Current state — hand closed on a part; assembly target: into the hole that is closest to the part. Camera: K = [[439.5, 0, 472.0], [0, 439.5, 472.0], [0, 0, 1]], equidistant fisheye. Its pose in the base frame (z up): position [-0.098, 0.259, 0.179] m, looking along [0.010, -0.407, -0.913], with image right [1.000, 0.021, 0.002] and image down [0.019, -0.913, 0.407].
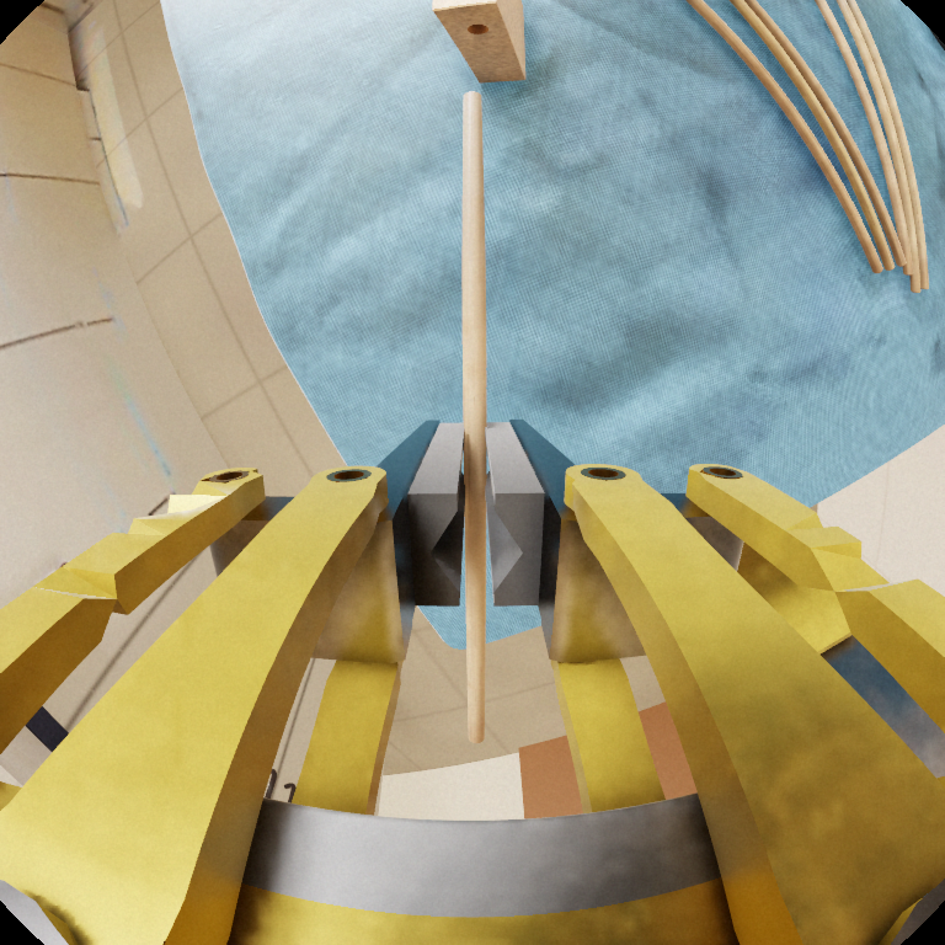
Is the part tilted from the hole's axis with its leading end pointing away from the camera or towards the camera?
away
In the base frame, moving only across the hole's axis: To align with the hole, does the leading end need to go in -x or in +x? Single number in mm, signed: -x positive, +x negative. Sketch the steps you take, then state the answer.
Move right ≈ 1.7 mm, along [1.00, 0.02, 0.01]
Move away from the camera ≈ 6.1 mm, along [0.01, 0.00, -1.00]
x: 1.7 × 1.0 + 6.1 × 0.01 = 1.8 mm
=> -1.8
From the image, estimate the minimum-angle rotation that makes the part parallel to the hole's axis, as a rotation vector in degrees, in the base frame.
[6, 0, 0]
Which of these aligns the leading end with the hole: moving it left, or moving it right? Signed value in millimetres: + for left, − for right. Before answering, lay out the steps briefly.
Leading end at (472, 94), hole at (477, 29)
Gap along the axis ≈ 29.3 mm
Pushed straight in, it lands at (472, 19)
Its miss has a component of 5.7 px left
Scale that way ≈ 3.31 px/mm
Offset = 5.7 / 3.31 = 1.7 mm
=> -1.7
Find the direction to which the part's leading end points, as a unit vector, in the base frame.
[-0.03, 0.99, -0.11]
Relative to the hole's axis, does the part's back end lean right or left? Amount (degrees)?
0 degrees
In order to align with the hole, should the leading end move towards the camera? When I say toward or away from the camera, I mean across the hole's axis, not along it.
no
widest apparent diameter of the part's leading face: 18 px
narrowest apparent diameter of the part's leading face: 8 px
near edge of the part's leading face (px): (472, 90)
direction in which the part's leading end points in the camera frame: [-0.01, -0.95, -0.31]
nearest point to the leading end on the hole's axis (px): (478, 102)
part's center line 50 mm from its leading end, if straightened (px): (472, 252)
